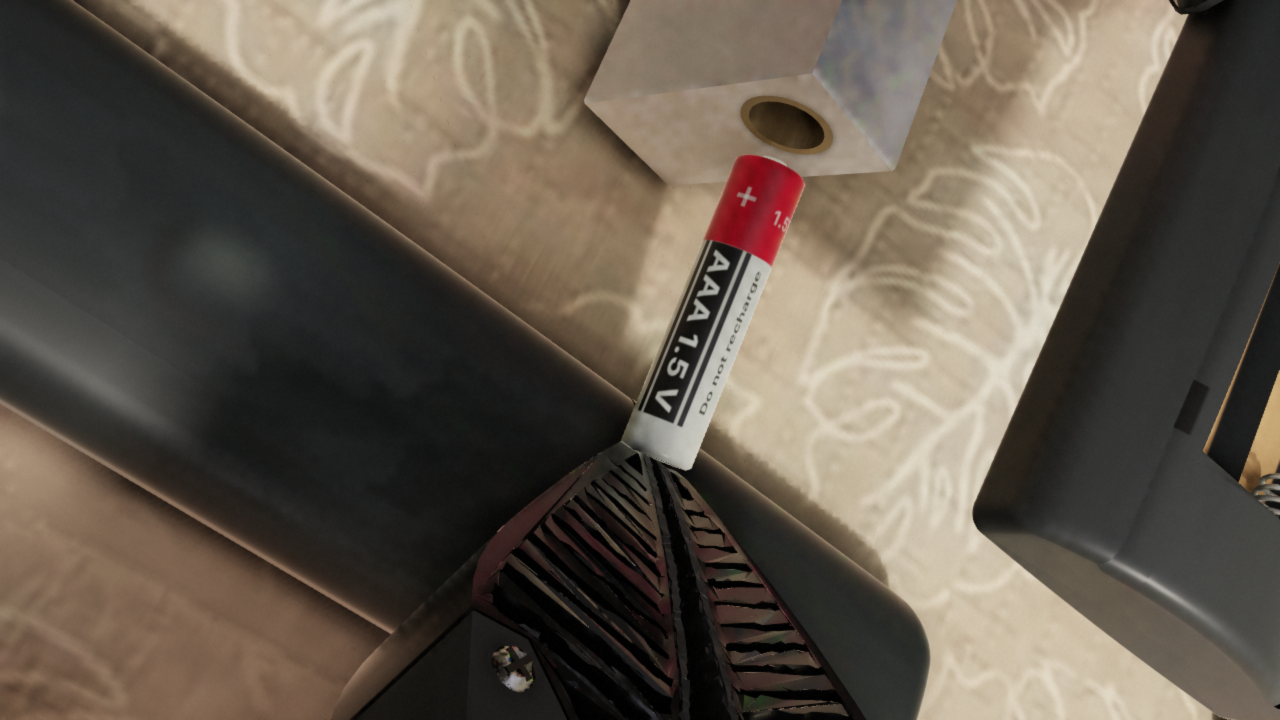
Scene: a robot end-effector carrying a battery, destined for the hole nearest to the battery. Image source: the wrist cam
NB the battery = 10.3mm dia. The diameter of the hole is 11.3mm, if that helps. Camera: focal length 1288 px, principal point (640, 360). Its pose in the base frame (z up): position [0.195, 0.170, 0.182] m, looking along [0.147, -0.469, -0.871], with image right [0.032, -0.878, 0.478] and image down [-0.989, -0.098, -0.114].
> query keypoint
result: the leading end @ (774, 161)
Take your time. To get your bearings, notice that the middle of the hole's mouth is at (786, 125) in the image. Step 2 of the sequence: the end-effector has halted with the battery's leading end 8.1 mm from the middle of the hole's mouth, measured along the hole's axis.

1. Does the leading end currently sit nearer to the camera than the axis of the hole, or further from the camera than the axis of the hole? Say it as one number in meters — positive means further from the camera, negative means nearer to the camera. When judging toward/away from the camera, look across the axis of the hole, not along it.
-0.0038
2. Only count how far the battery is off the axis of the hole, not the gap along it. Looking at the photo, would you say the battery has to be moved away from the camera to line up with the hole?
Yes
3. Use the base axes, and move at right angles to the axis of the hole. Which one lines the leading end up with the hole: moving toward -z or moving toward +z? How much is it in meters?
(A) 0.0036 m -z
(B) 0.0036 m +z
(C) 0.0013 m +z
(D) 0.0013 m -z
A
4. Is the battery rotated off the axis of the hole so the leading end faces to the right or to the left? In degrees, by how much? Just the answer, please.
0°
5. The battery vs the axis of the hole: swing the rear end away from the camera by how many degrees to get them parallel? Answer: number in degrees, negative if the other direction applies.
-14
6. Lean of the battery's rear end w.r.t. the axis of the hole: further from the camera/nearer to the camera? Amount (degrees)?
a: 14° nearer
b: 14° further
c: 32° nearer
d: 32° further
b
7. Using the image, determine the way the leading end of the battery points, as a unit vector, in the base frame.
[0.94, -0.28, 0.22]
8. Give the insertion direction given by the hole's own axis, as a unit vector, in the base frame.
[0.92, -0.38, 0.00]
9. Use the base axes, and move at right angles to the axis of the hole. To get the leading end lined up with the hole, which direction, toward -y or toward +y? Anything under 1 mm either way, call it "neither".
-y
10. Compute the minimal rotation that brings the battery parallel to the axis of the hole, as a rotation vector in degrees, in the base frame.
[5, 12, -6]
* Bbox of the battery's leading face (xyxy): [740, 145, 808, 177]
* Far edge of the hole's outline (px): (779, 144)
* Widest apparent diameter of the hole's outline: 79 px
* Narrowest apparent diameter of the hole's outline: 41 px
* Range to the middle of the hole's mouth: 18.9 cm
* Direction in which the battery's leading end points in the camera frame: [0.38, -0.92, 0.08]
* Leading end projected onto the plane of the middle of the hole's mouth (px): (793, 113)
